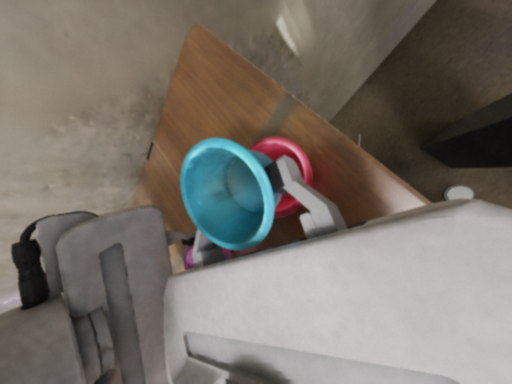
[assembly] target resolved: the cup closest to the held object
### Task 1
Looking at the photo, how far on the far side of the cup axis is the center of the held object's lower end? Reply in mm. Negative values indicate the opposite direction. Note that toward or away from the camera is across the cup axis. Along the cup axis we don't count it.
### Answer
13.5

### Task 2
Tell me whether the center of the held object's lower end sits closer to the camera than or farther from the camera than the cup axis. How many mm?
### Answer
13.5 mm farther

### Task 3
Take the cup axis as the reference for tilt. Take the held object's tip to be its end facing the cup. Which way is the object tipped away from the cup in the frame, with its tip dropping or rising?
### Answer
rising

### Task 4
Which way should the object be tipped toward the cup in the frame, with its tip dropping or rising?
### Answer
dropping

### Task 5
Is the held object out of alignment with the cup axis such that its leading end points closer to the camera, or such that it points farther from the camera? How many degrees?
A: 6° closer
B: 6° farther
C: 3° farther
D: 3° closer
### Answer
C

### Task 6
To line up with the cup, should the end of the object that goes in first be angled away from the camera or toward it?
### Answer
toward
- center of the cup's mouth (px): (269, 178)
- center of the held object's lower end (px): (253, 183)
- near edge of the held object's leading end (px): (283, 179)
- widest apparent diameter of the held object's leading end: 64 px
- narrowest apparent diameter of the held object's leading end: 54 px
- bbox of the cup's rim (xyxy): [242, 142, 303, 212]
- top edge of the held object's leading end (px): (246, 151)
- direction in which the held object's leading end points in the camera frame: [0.47, -0.27, 0.84]
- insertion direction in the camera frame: [0.54, -0.12, 0.83]
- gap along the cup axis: 6.2 mm
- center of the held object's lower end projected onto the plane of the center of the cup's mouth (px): (256, 182)
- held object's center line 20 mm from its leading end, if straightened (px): (239, 185)
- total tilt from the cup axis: 10°
